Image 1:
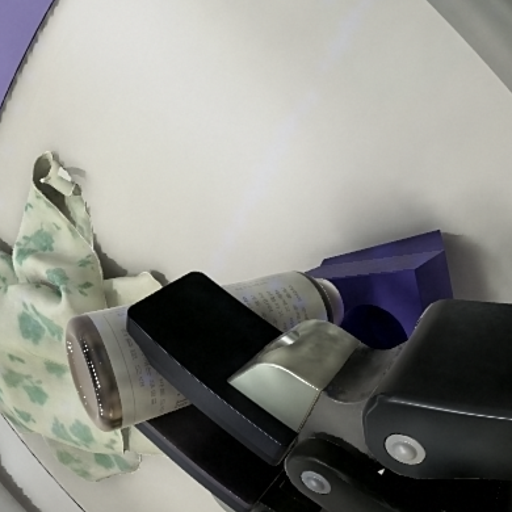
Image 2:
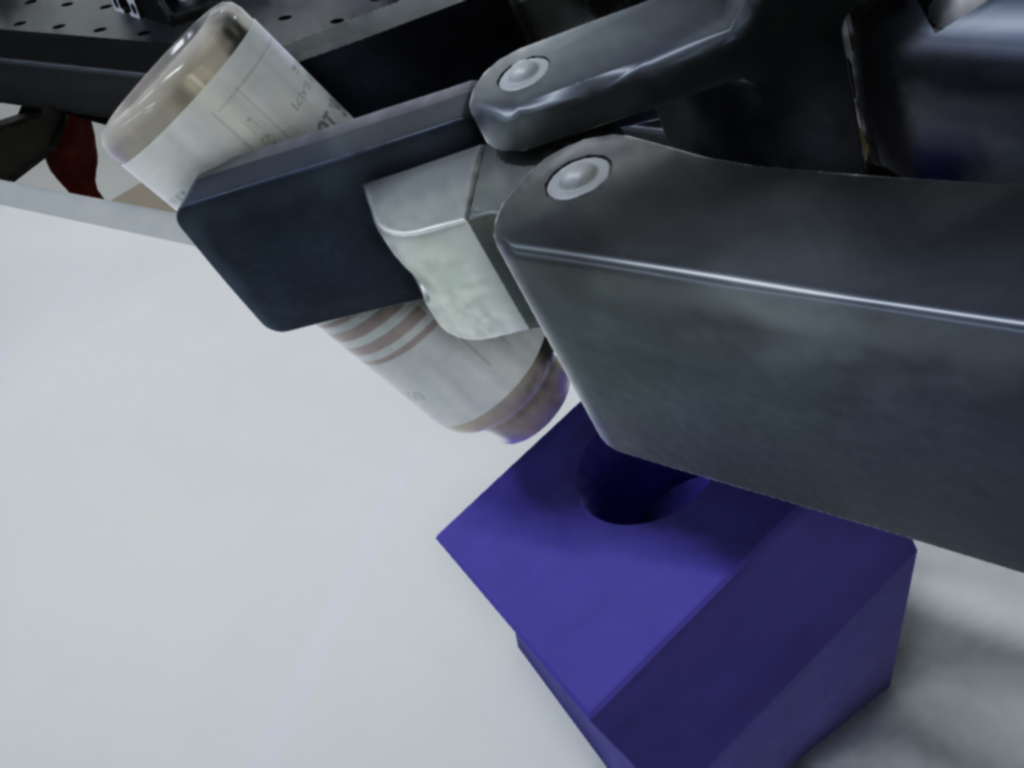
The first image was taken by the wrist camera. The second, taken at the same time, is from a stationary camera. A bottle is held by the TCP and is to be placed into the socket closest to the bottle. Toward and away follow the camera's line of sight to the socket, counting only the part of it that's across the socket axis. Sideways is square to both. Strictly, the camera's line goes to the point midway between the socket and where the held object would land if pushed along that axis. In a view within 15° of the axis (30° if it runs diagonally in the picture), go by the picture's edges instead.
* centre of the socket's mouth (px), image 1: (372, 342)
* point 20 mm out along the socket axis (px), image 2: (589, 368)
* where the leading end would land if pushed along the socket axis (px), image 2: (562, 445)
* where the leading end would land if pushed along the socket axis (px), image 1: (342, 294)
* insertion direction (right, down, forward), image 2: [0.50, 0.66, 0.57]
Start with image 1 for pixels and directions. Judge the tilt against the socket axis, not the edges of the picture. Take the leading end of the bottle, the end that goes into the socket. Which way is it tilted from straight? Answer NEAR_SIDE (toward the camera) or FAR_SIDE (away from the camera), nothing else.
NEAR_SIDE
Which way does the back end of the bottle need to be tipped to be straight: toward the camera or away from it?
The back end needs to be tipped toward the camera.
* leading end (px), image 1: (322, 305)
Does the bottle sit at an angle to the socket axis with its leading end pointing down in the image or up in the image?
down
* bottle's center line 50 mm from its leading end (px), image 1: (165, 353)
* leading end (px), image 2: (529, 401)
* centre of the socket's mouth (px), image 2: (648, 456)
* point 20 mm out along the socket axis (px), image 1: (337, 369)
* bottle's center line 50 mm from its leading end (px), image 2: (288, 182)
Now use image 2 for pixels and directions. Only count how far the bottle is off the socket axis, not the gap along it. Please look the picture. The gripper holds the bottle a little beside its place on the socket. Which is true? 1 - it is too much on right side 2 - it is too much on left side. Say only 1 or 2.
2
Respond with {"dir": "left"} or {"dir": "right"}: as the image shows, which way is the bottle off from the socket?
{"dir": "left"}
